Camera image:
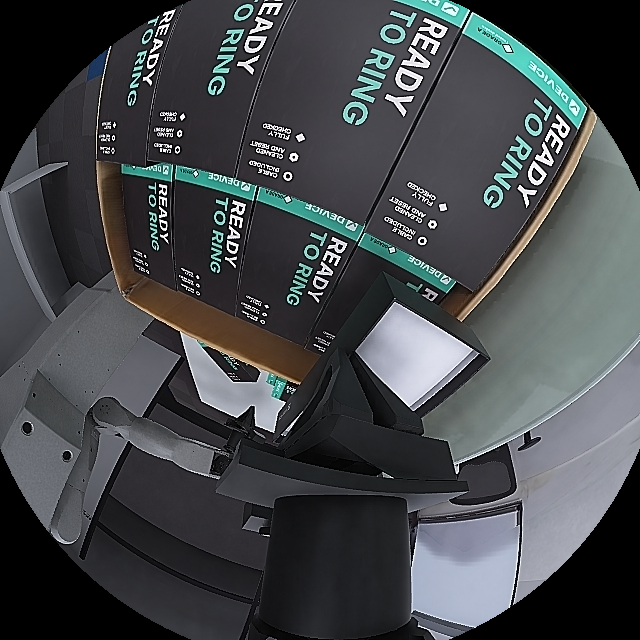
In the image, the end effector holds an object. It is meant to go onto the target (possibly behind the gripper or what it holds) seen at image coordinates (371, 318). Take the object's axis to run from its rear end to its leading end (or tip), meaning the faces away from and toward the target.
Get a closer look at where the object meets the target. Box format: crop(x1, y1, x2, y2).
crop(180, 100, 560, 480)
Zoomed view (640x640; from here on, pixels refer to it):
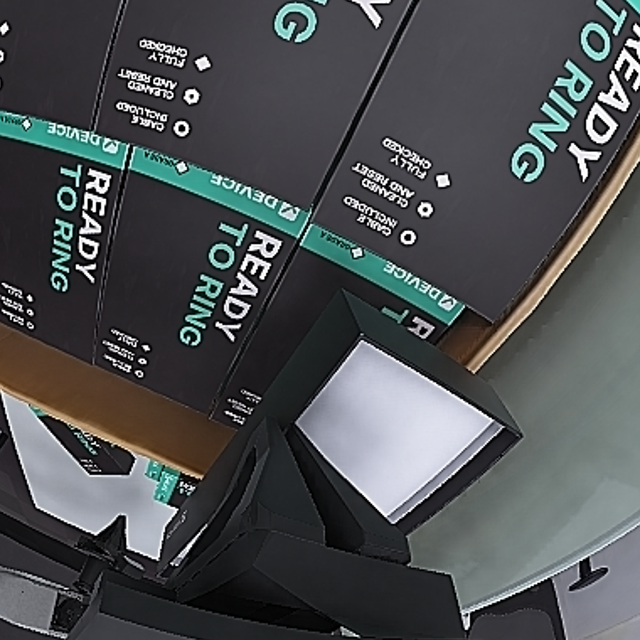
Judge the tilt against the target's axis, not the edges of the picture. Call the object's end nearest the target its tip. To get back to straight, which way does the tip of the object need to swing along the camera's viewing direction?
Toward the camera
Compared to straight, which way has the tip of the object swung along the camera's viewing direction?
Away from the camera
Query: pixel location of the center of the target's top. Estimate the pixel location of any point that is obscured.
[322, 368]
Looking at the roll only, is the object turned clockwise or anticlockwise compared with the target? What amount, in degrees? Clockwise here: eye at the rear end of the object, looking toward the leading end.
6 degrees clockwise
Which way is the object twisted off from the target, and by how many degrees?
Clockwise, 6°
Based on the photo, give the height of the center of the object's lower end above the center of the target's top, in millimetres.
80.4
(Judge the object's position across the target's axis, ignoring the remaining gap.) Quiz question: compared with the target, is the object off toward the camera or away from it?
Away from it
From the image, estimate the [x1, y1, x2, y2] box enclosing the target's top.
[207, 205, 475, 465]
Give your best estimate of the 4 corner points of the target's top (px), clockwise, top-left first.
[318, 205], [475, 294], [319, 465], [207, 419]
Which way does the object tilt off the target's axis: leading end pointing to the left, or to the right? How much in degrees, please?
11 degrees left
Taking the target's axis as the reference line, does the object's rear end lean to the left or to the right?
right
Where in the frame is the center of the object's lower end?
[309, 472]
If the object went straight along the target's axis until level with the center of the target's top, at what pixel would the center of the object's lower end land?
[321, 375]
